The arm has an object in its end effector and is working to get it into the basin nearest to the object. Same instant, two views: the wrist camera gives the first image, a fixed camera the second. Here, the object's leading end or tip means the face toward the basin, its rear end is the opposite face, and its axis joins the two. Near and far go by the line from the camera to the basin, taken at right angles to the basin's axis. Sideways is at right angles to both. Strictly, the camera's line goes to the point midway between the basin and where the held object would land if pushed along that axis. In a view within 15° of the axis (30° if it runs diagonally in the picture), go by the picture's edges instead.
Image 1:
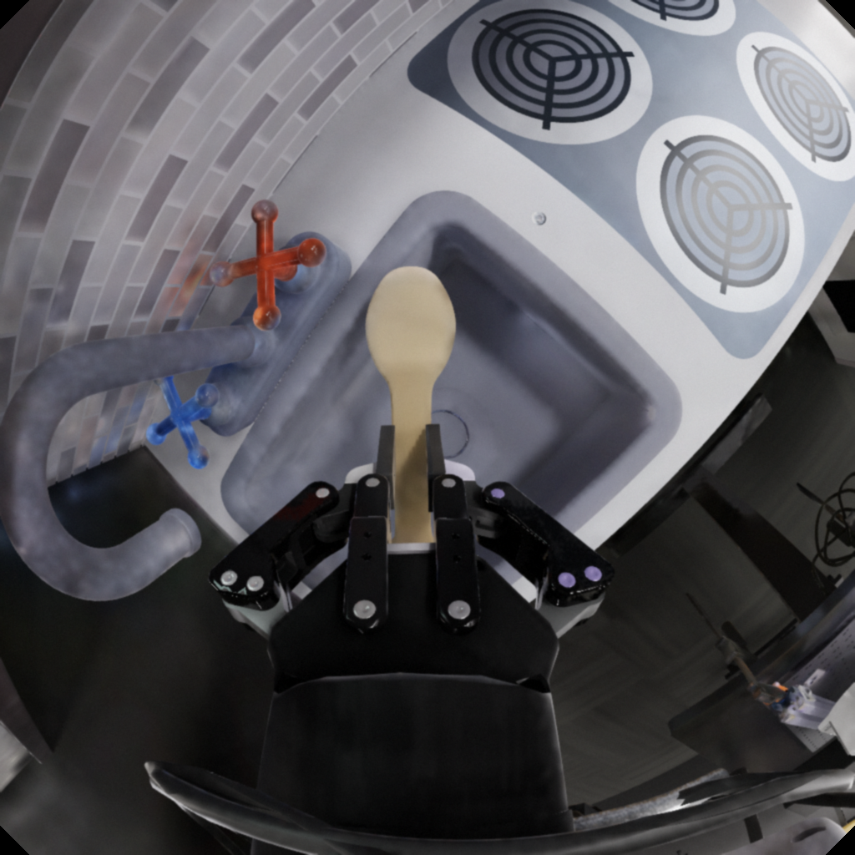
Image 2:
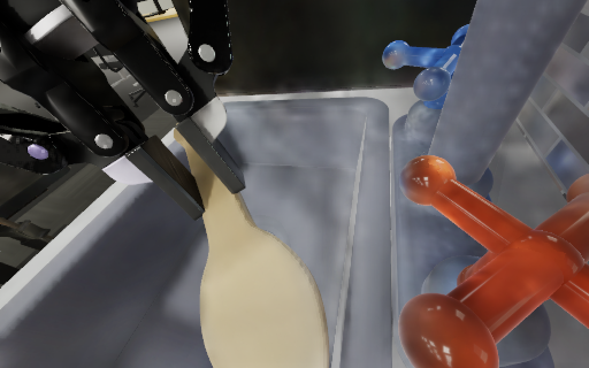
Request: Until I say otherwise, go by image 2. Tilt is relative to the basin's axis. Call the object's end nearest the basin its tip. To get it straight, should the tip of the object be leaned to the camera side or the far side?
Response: Lean it 5.6° to the camera side.
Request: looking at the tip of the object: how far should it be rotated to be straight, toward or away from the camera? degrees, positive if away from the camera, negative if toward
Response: -5.6°
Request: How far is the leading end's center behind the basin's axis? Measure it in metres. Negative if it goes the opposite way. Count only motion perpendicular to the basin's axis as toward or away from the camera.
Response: -0.0242
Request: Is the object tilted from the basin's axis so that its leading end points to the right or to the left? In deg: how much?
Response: right, 13.0°
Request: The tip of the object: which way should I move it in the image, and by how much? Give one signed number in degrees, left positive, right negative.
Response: 13.0°
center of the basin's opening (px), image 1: (418, 464)
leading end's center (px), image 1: (416, 428)
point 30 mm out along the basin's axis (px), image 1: (406, 485)
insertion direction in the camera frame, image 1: [0.18, -0.25, 0.95]
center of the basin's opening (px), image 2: (232, 197)
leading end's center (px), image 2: (224, 209)
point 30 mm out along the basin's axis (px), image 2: (211, 161)
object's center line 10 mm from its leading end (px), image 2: (211, 201)
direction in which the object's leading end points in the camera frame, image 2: [0.30, 0.49, 0.82]
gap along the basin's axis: 0.0177 m
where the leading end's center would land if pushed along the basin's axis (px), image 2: (236, 228)
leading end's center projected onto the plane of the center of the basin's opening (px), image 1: (423, 420)
